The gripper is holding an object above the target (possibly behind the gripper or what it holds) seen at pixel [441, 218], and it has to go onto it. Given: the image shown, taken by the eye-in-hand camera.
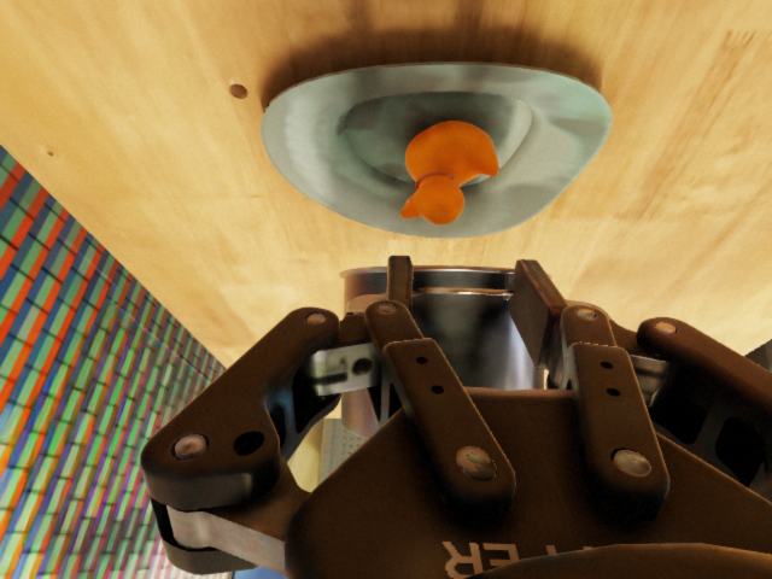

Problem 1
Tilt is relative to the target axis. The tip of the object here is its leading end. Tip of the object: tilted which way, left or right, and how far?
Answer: 2° to the right
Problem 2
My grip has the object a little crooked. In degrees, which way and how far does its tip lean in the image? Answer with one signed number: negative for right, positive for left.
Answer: -2°
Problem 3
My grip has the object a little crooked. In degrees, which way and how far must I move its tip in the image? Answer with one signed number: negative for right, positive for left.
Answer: 2°
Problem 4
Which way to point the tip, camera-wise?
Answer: Away from the camera.
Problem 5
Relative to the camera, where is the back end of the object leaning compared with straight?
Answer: Away from the camera
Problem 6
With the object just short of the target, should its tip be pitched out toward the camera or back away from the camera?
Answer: Back away from the camera
